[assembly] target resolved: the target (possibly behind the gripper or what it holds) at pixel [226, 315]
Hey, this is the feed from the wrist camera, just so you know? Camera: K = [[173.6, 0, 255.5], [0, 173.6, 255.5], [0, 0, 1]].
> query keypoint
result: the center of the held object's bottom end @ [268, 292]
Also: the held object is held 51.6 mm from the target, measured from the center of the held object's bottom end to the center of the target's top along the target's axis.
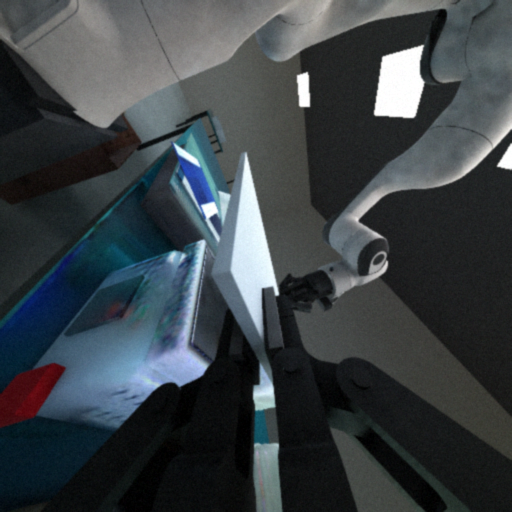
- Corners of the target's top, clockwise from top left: [204, 239], [241, 302], [251, 404], [183, 351]
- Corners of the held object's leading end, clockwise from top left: [240, 153], [276, 295], [294, 424], [209, 274]
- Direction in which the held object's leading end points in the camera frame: [-0.97, 0.19, 0.12]
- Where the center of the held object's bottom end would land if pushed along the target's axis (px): [222, 307]
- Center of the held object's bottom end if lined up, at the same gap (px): [271, 301]

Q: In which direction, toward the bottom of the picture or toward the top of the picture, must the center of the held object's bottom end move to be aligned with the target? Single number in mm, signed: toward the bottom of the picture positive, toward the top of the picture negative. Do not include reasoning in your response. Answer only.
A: 9.1

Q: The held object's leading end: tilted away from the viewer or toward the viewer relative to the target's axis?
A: Away

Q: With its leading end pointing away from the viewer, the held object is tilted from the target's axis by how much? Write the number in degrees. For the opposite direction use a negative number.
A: 2

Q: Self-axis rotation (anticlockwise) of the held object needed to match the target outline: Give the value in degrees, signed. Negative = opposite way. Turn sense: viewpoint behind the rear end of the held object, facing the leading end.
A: -1

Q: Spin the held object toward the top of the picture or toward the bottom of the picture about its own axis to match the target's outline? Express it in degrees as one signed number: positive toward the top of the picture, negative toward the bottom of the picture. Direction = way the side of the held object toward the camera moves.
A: 1

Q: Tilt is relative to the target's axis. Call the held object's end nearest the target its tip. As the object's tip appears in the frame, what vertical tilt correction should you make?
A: Tip tilted down

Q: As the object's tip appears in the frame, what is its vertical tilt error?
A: Tip tilted up

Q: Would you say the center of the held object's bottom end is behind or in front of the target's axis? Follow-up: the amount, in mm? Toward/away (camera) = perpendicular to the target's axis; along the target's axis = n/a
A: Unclear from this view: somewhere between 9.0 mm in front and 5.0 mm behind. I'd look again from closer, or from another side.
